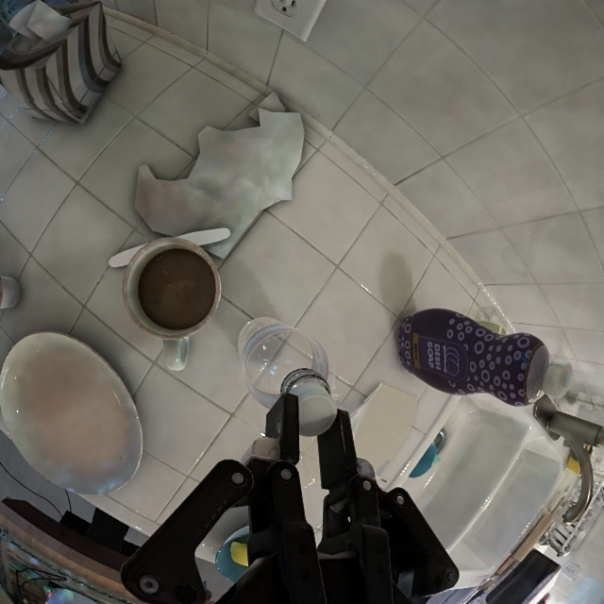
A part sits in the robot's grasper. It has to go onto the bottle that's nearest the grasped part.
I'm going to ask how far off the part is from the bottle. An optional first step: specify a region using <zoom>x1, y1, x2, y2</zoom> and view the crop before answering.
<zoom>260, 360, 370, 470</zoom>
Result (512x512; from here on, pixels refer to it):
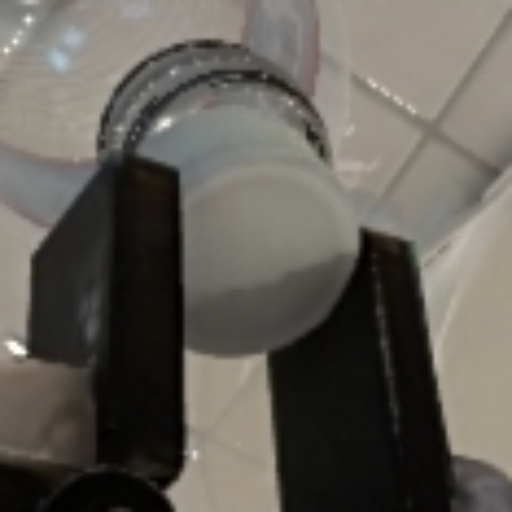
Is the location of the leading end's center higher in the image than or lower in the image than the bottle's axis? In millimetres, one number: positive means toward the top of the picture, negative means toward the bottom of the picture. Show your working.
Leading end at (217, 210), bottle at (238, 185)
Gap along the axis ≈ 3.0 mm
Pushed straight on, it lands at (210, 201)
Its miss has a component of 13.6 px toward the bottom of the picture
Scale that way ≈ 7.99 px/mm
Offset = 13.6 / 7.99 = 1.7 mm
=> -1.7
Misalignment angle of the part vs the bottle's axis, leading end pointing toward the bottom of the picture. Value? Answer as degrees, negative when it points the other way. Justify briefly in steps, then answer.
Leading end at (217, 210)
10 mm back along its center line: (244, 250)
If it were straight, that would be at (242, 243)
The difference has a component of 7.0 px toward the bottom of the picture
At about 8.48 px/mm, that's 7.0 / 8.48 = 0.8 mm
Its rear end leans asin(0.8 / 10) = 5° that way, so its leading end points toward the top of the picture
=> -5
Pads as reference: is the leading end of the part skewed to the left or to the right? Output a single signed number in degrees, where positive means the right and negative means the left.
-1
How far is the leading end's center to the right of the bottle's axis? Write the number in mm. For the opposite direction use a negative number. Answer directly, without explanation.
-3.3
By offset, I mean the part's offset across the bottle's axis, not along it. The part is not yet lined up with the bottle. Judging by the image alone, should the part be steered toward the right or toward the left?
Toward the right
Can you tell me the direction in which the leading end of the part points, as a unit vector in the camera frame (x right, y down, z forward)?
[-0.27, -0.11, 0.96]
